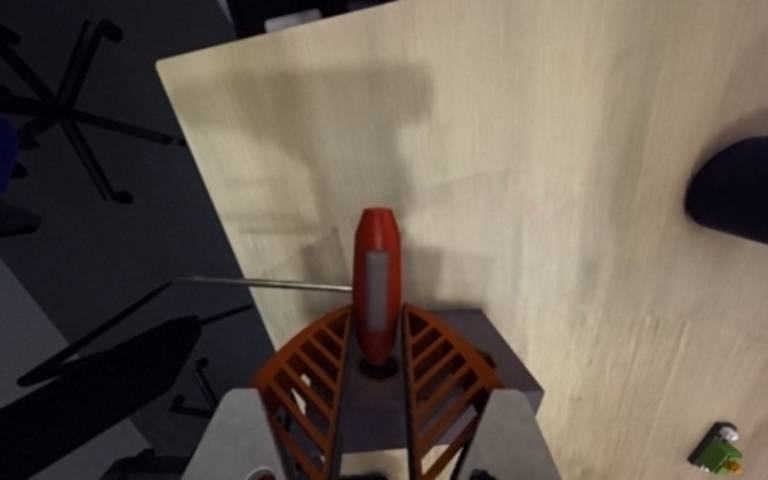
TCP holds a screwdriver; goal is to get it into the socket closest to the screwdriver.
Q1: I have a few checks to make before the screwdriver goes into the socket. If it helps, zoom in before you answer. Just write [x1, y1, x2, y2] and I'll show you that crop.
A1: [210, 180, 490, 460]
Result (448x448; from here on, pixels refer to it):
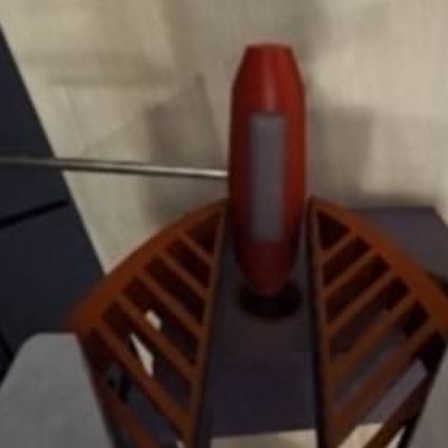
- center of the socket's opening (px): x=269, y=297
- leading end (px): x=265, y=287
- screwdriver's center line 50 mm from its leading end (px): x=267, y=157
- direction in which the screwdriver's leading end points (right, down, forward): [-0.02, 0.95, 0.32]
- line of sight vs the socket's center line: 42 deg
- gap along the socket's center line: 14.0 mm
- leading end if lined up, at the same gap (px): x=271, y=268
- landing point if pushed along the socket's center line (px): x=264, y=317

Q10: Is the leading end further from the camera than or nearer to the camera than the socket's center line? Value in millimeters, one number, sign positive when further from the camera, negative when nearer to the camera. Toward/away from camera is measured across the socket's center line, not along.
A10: -8.7

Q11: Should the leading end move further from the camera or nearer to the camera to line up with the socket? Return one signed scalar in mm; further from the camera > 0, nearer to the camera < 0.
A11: 8.7
